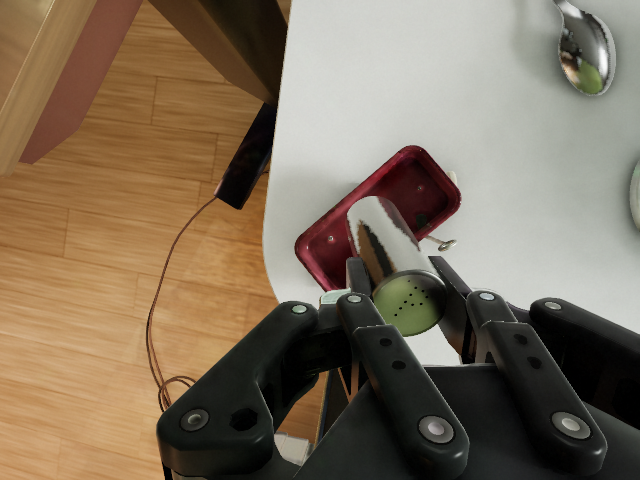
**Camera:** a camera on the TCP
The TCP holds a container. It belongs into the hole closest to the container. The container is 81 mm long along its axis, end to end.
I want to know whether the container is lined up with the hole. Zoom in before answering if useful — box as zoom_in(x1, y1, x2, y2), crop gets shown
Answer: zoom_in(250, 70, 540, 360)
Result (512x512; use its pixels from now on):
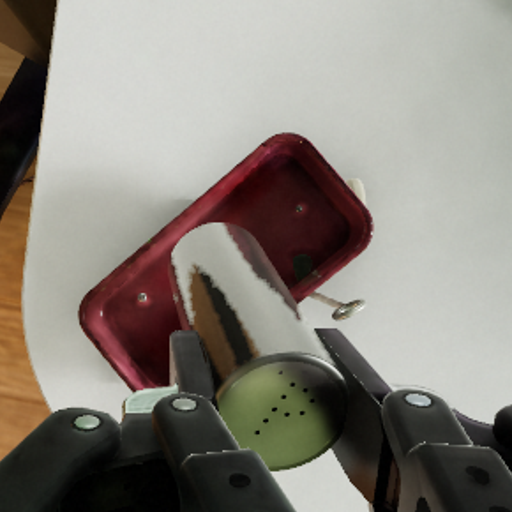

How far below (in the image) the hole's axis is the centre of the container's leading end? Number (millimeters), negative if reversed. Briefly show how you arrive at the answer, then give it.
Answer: Leading end at (215, 267), hole at (220, 272)
Gap along the axis ≈ 11.5 mm
Pushed straight in, it lands at (216, 267)
Its miss has a component of 5.1 px toward the top of the picture
Scale that way ≈ 2.94 px/mm
Offset = 5.1 / 2.94 = 1.7 mm
=> -1.7

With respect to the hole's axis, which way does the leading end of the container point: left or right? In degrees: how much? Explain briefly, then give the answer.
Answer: Leading end at (215, 267)
50 mm back along its center line: (248, 343)
If it were straight, that would be at (211, 264)
The difference has a component of 37.7 px right
At about 4.0 px/mm, that's 37.7 / 4.0 = 9.4 mm
Its rear end leans asin(9.4 / 50) = 11° that way, so its leading end points left
=> 11 deg left

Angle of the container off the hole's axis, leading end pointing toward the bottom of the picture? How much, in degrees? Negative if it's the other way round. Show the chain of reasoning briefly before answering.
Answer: Leading end at (215, 267)
50 mm back along its center line: (248, 343)
If it were straight, that would be at (211, 264)
The difference has a component of 79.4 px toward the bottom of the picture
At about 3.94 px/mm, that's 79.4 / 3.94 = 20.2 mm
Its rear end leans asin(20.2 / 50) = 24° that way, so its leading end points toward the top of the picture
=> -24
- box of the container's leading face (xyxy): [168, 221, 263, 310]
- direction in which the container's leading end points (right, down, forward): [-0.05, -0.44, 0.90]
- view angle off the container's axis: 25 deg
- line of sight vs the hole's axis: 1 deg
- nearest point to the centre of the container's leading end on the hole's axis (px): (220, 272)
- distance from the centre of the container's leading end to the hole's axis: 2.3 mm
